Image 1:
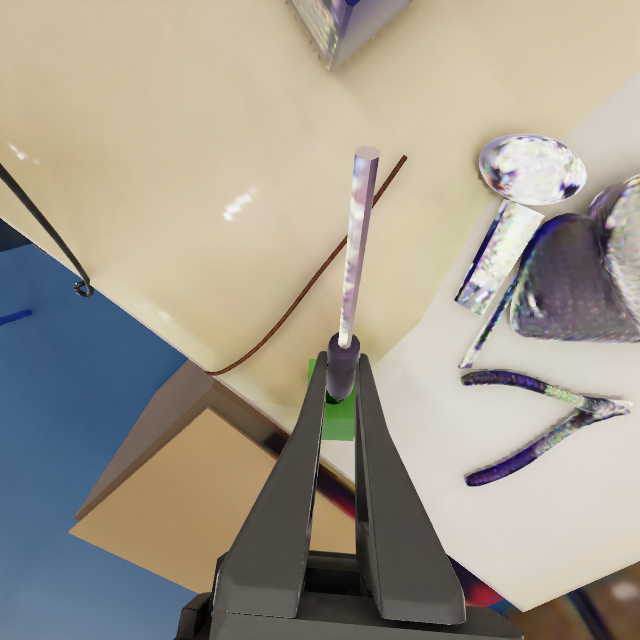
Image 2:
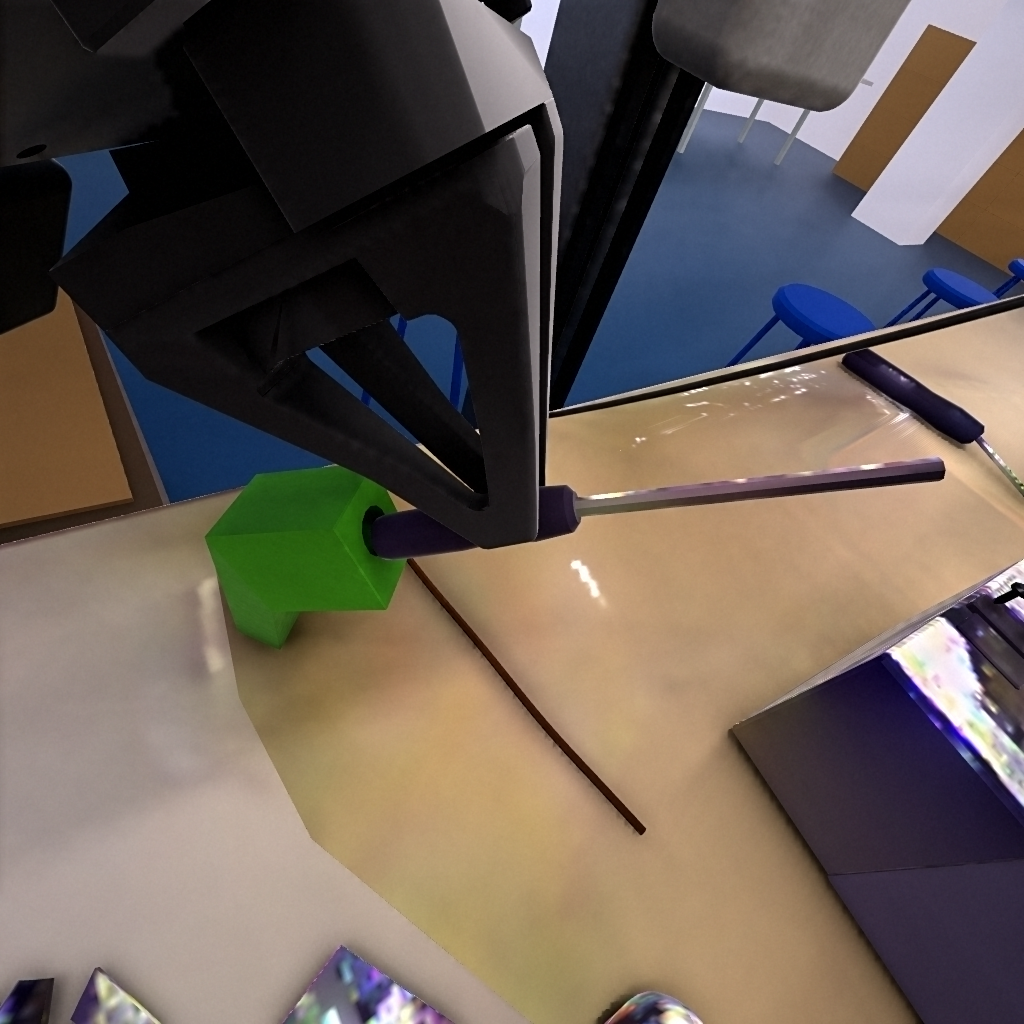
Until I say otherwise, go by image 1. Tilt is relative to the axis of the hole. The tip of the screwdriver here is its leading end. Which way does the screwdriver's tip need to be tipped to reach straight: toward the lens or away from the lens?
Toward the lens, by 5°.
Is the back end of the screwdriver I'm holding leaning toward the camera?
Yes.
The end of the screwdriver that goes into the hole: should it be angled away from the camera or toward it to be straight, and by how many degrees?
Toward the camera, 5°
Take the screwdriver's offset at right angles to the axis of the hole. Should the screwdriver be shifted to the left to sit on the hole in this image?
Yes
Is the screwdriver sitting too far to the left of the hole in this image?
No
